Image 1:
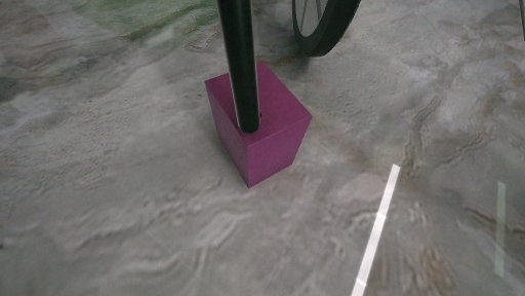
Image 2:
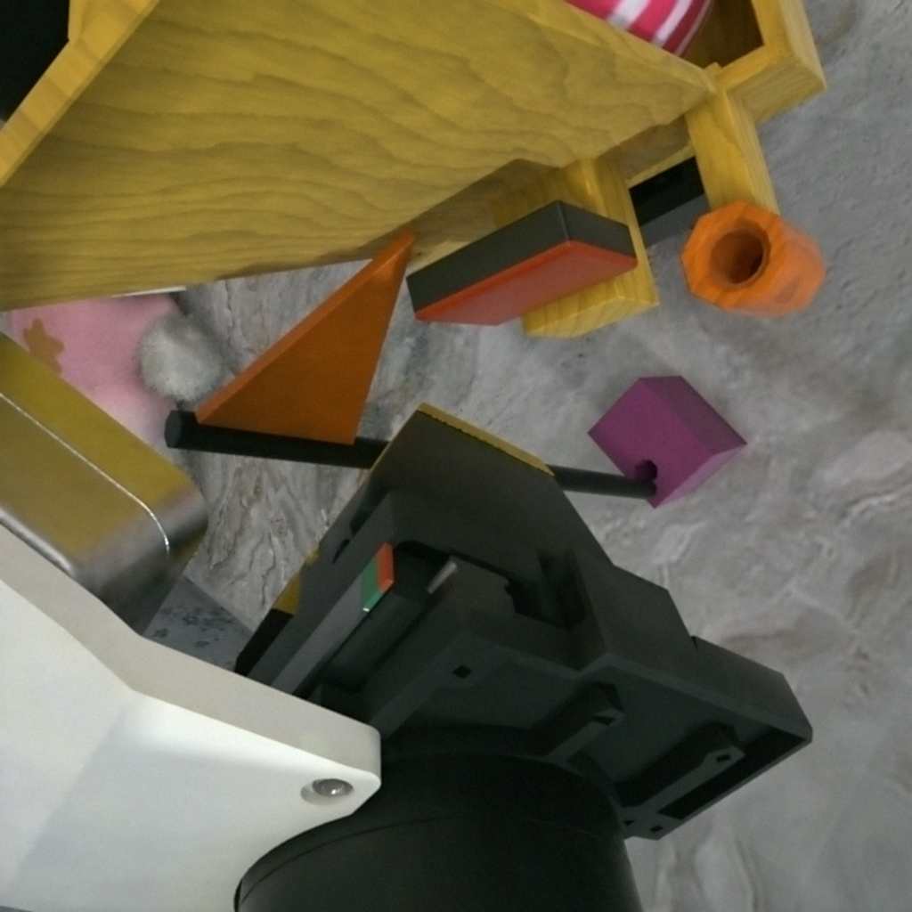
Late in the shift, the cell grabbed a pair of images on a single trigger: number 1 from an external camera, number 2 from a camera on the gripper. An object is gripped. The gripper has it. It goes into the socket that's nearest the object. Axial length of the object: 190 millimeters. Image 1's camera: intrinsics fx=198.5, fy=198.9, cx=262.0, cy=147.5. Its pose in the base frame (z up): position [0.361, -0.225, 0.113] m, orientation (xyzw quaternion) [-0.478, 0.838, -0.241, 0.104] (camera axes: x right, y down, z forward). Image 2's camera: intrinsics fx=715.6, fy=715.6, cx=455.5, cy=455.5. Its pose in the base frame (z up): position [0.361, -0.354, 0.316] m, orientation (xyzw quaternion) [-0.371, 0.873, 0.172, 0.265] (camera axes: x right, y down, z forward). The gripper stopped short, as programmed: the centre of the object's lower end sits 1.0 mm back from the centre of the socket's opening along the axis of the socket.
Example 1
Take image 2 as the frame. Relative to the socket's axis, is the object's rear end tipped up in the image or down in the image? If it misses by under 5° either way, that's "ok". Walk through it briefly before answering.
Leading end at (649, 489)
50 mm back along its center line: (575, 480)
If it were straight, that would be at (593, 511)
The difference has a component of 35.2 px up in the image
At about 2.98 px/mm, that's 35.2 / 2.98 = 11.8 mm
Its rear end leans asin(11.8 / 50) = 14° that way, so its leading end points down in the image
Final answer: up
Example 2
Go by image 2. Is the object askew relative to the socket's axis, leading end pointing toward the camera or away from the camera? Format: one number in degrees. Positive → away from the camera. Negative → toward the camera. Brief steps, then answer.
Leading end at (649, 489)
50 mm back along its center line: (575, 480)
If it were straight, that would be at (593, 511)
The difference has a component of 8.8 px away from the camera
At about 2.65 px/mm, that's 8.8 / 2.65 = 3.3 mm
Its rear end leans asin(3.3 / 50) = 4° that way, so its leading end points toward the camera
Final answer: -4
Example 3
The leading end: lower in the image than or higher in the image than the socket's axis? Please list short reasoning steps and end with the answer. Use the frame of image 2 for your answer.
Leading end at (649, 489), socket at (646, 471)
Gap along the axis ≈ 1.0 mm
Pushed straight in, it lands at (650, 489)
Its miss has a component of 18.5 px down in the image
Scale that way ≈ 2.57 px/mm
Offset = 18.5 / 2.57 = 7.2 mm
Final answer: lower
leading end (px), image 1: (249, 128)
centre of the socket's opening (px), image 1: (249, 115)
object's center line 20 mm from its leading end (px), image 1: (243, 80)
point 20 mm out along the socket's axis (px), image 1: (249, 76)
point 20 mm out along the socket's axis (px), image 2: (625, 478)
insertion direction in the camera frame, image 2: [0.59, -0.10, 0.80]
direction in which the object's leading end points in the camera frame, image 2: [0.70, 0.10, 0.71]
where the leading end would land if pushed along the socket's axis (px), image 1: (249, 129)
